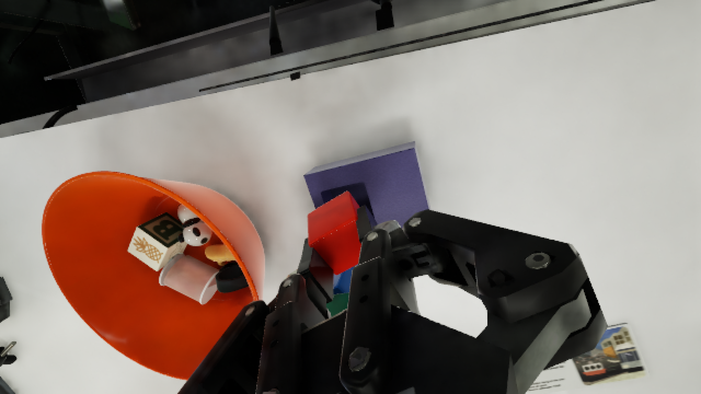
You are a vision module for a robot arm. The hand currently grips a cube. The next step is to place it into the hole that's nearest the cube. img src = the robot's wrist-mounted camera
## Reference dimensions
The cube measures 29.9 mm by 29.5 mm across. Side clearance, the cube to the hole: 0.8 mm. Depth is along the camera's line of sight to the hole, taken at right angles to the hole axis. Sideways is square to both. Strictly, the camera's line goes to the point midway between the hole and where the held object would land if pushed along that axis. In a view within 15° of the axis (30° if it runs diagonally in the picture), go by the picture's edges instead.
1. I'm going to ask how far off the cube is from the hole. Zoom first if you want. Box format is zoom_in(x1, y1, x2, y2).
zoom_in(290, 160, 400, 270)
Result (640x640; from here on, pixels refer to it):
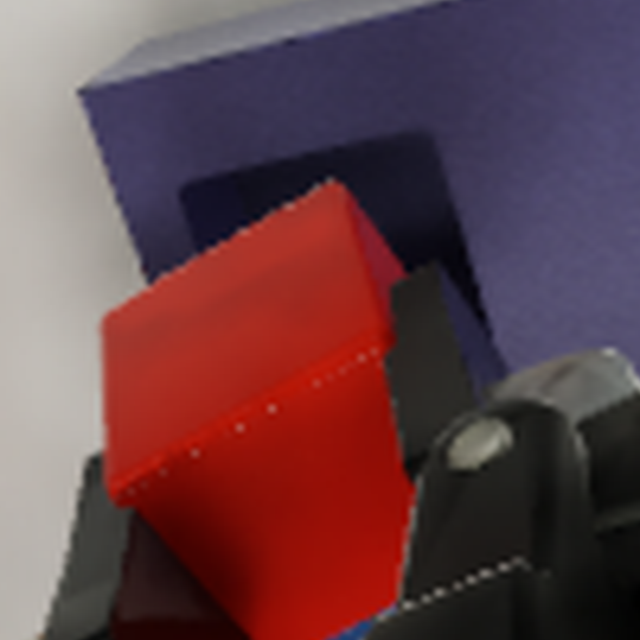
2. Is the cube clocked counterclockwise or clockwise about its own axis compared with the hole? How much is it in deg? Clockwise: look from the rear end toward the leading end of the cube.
12° counterclockwise
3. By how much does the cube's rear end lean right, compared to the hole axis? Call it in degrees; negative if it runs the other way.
+22
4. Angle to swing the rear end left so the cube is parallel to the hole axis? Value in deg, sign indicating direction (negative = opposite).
+22
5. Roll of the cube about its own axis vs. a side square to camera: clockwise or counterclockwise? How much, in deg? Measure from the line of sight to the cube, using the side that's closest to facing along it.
22° counterclockwise
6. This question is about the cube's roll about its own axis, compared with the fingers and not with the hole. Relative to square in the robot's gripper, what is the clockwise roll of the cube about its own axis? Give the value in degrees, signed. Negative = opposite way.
-1
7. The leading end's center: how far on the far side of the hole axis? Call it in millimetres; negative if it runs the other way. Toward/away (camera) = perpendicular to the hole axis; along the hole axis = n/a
+1.1
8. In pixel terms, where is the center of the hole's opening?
[338, 277]
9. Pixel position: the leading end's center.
[286, 339]
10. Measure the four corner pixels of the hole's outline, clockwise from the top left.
[173, 183], [430, 125], [504, 372], [255, 416]
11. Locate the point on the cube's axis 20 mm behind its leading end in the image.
[309, 453]
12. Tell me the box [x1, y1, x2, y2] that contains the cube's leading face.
[91, 171, 470, 491]
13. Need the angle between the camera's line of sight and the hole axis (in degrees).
27
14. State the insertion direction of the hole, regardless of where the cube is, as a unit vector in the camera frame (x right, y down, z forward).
[0.22, -0.35, 0.91]
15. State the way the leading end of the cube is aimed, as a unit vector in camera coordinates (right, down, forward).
[-0.14, -0.49, 0.86]
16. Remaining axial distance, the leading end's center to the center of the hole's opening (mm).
16.9 mm
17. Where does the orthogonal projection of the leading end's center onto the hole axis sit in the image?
[302, 338]
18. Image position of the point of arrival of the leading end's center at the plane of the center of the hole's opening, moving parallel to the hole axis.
[323, 279]
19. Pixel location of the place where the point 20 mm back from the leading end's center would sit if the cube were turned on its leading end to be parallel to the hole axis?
[233, 426]
